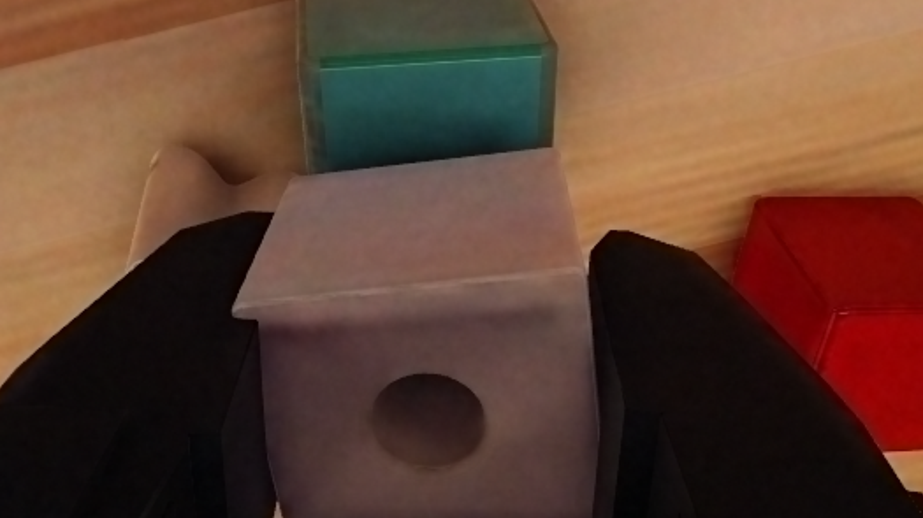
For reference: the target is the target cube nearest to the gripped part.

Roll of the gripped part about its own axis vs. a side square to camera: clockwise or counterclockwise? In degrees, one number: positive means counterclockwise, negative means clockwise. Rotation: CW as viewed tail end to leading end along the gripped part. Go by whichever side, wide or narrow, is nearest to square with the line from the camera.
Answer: 11.1

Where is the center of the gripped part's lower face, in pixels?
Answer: (439, 274)

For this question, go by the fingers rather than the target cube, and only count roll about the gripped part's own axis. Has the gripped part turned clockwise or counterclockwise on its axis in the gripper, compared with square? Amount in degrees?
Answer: counterclockwise, 8.9°

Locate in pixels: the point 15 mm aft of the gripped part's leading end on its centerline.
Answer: (434, 346)

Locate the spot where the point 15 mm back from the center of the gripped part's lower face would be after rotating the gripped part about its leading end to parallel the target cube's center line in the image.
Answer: (457, 365)

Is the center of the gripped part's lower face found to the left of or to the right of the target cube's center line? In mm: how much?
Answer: left, 1.8 mm

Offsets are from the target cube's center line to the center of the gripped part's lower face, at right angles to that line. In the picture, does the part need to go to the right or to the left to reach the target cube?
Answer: It needs to go to the right.

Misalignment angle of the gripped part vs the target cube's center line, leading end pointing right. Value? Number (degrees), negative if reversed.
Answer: 7.1

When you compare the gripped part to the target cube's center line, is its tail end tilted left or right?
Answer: left

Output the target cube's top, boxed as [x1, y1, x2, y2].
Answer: [298, 45, 561, 276]

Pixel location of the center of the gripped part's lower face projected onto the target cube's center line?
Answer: (442, 208)

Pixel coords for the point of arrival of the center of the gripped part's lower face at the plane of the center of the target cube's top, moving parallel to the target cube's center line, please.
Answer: (431, 232)

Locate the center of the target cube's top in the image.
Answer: (433, 167)

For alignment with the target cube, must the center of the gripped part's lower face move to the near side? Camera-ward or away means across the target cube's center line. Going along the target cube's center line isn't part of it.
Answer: yes

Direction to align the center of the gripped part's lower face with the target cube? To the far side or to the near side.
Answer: near side

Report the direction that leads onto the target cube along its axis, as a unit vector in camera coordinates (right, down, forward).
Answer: [-0.12, -0.53, 0.84]

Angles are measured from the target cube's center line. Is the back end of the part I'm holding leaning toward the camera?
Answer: Yes.

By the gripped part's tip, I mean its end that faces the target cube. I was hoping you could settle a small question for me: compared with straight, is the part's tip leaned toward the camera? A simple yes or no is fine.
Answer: No

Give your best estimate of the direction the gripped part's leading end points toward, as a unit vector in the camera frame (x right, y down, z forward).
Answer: [0.04, -0.40, 0.92]

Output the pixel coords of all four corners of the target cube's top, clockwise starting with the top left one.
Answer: (298, 62), (561, 45), (548, 257), (319, 276)

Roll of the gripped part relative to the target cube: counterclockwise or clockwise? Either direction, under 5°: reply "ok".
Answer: counterclockwise

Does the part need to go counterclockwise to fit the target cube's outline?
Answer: No

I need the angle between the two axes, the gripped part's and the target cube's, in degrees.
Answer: 12.7°
